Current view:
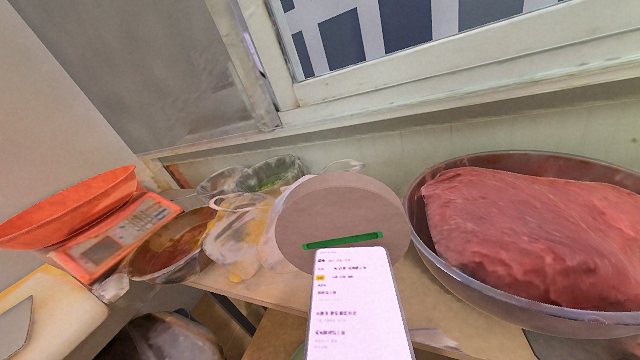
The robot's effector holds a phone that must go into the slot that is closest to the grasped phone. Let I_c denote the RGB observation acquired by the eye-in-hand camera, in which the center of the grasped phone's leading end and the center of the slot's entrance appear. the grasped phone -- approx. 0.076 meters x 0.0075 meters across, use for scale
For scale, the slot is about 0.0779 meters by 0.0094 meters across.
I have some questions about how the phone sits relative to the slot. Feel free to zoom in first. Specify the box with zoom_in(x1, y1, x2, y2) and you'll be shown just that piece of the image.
zoom_in(220, 160, 420, 360)
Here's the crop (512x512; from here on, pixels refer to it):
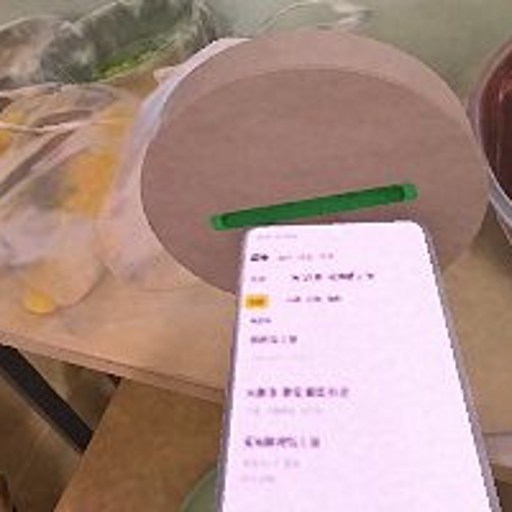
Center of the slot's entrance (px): (309, 207)
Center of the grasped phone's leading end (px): (333, 225)
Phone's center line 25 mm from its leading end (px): (337, 276)
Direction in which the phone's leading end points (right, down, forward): [0.06, -0.52, 0.85]
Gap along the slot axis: 0.003 m
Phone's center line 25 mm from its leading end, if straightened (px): (336, 277)
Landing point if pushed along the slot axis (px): (333, 220)

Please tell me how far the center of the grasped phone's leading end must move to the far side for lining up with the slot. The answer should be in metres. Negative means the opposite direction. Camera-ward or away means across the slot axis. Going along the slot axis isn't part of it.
-0.008

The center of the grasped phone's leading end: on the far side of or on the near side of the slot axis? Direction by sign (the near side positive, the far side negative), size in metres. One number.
-0.008

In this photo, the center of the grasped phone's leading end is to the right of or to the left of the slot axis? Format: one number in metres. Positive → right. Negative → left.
+0.009

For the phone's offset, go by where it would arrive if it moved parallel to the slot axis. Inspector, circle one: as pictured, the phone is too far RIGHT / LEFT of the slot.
Right

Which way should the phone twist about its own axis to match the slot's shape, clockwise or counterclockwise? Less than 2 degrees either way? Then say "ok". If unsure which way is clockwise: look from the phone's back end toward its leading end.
Counterclockwise

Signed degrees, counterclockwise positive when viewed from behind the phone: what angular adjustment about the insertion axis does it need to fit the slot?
+10
